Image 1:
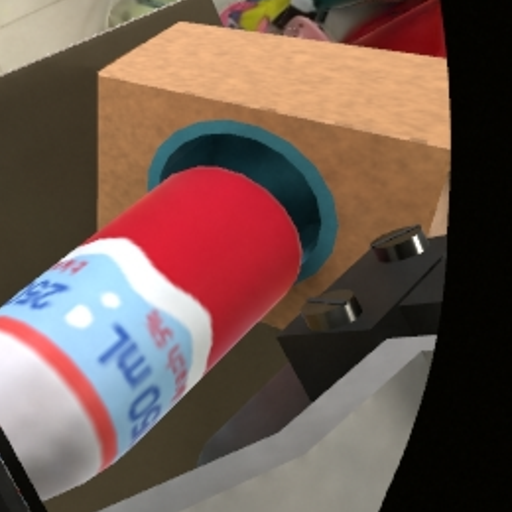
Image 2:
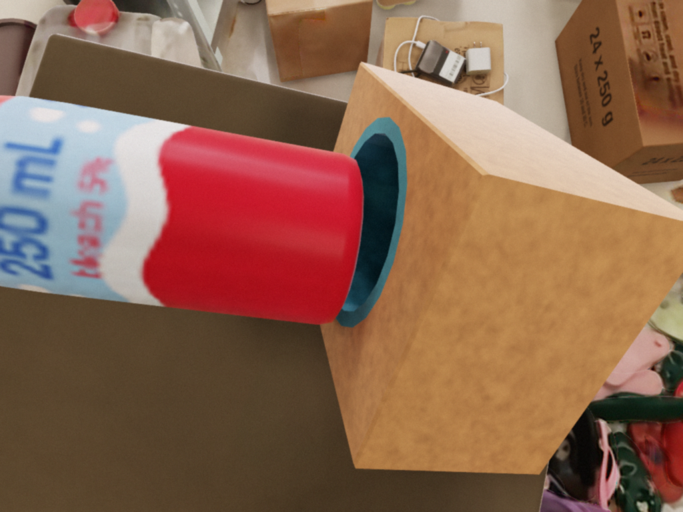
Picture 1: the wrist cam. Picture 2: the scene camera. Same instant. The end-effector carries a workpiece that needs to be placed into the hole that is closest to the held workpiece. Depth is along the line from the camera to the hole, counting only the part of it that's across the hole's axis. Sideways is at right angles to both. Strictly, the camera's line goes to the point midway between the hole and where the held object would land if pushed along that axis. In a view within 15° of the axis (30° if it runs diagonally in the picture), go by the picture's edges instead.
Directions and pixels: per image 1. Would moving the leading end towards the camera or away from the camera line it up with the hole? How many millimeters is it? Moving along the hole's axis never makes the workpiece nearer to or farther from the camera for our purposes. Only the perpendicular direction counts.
towards, 4.9 mm

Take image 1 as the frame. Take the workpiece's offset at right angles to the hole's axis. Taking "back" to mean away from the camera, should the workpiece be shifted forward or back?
forward

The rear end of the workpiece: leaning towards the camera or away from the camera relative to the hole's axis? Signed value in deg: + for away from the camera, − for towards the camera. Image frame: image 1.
6.4

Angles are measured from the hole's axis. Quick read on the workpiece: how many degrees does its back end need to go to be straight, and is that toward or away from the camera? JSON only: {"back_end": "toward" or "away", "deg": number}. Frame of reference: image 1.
{"back_end": "toward", "deg": 6.4}
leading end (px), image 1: (229, 229)
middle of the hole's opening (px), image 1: (233, 207)
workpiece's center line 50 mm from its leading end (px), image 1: (122, 323)
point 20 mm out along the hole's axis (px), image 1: (199, 240)
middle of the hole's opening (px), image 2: (359, 222)
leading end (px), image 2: (344, 241)
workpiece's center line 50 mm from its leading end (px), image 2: (150, 212)
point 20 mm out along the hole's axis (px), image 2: (286, 208)
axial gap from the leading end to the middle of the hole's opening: 2.5 mm
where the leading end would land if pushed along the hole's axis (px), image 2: (353, 243)
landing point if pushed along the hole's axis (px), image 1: (233, 225)

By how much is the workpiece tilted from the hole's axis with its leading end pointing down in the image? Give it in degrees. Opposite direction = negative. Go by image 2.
-1.6

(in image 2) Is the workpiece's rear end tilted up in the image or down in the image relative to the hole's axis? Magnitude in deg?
down, 1.6°
